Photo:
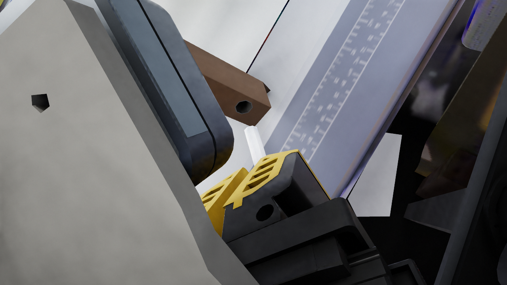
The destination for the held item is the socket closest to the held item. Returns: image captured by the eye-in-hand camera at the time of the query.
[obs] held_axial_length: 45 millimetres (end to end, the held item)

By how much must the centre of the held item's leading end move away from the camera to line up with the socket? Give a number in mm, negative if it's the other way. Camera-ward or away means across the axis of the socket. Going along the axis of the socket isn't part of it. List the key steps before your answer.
Leading end at x=250, y=130, socket at x=243, y=107
Gap along the axis ≈ 29.1 mm
Pushed straight in, it lands at x=243, y=101
Its miss has a component of 5.9 px nearer to the camera
Scale that way ≈ 1.14 px/mm
Offset = 5.9 / 1.14 = 5.2 mm
Final answer: 5.2
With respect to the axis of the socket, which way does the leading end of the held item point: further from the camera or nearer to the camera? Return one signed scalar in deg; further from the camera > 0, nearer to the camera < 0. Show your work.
If it were straight, the held item would be seen about 44° from end-on
It's seen about 51° from end-on
Its rear end leans 51 - 44 = 7° further from the camera, so its leading end points nearer to the camera
Final answer: -7
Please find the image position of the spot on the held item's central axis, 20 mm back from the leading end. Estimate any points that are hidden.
x=257, y=156
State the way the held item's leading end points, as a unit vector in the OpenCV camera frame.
[-0.20, -0.78, 0.60]
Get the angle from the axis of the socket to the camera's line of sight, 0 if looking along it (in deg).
39 deg
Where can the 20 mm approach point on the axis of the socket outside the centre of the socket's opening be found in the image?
x=248, y=126
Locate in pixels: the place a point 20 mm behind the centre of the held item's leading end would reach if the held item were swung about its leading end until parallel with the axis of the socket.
x=256, y=154
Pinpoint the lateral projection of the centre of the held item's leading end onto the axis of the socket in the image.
x=250, y=136
